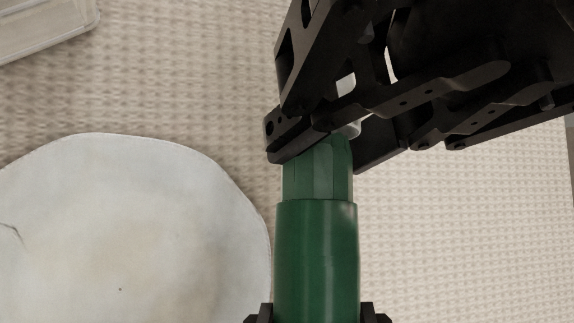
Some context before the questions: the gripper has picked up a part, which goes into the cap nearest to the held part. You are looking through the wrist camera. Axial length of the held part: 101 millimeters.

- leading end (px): (316, 138)
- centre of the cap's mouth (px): (320, 133)
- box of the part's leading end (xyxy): [284, 128, 348, 146]
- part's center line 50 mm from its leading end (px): (316, 246)
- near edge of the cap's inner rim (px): (320, 122)
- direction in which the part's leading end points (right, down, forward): [0.01, -0.98, 0.22]
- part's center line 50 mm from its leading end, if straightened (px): (316, 246)
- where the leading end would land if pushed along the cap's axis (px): (316, 131)
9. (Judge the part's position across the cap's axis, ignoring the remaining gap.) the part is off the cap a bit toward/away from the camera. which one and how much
toward, 4 mm
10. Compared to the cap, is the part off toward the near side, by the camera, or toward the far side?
Toward the near side, 4 mm.
